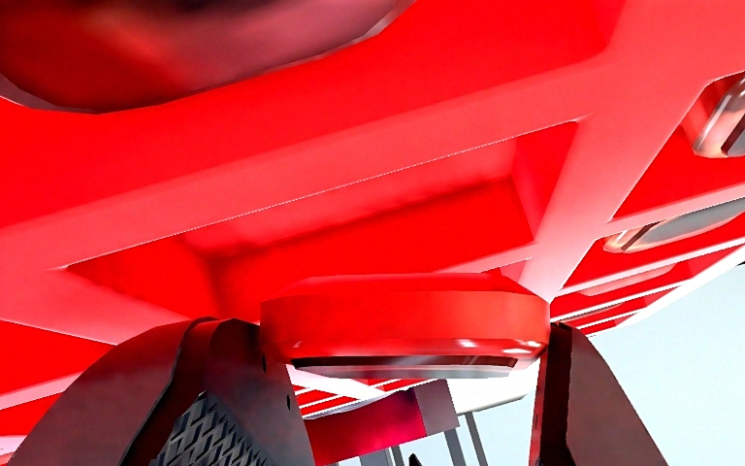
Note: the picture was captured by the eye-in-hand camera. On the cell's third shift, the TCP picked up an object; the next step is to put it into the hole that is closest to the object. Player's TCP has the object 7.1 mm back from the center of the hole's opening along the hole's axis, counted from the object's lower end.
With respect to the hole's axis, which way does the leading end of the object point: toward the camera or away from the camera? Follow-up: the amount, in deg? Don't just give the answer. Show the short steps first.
If it were straight, the object would be seen about 80° from end-on
It's seen about 81° from end-on
Its tail end leans 81 - 80 = 1° away from the camera, so its leading end points toward the camera
Answer: Toward, 1°
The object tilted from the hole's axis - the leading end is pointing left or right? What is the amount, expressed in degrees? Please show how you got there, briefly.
Leading end at [409, 296]
10 mm back along its center line: [410, 377]
If it were straight, that would be at [432, 374]
The difference has a component of 21.8 px left
At about 8.14 px/mm, that's 21.8 / 8.14 = 2.7 mm
Its tail end leans asin(2.7 / 10) = 16° that way, so its leading end points right
Answer: Right, 16°
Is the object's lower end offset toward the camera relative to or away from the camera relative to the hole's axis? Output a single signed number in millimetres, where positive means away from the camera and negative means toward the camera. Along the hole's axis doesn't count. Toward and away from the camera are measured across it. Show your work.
Leading end at [409, 296], hole at [357, 253]
Gap along the axis ≈ 7.1 mm
Pushed straight in, it lands at [394, 244]
Its miss has a component of 1.6 px away from the camera
Scale that way ≈ 1.88 px/mm
Offset = 1.6 / 1.88 = 0.9 mm
Answer: 0.9
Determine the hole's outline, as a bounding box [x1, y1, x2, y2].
[60, 113, 590, 333]
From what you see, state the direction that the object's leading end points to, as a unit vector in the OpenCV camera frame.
[0.00, -0.97, 0.23]
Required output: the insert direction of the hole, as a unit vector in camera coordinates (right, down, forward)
[-0.26, -0.93, 0.26]
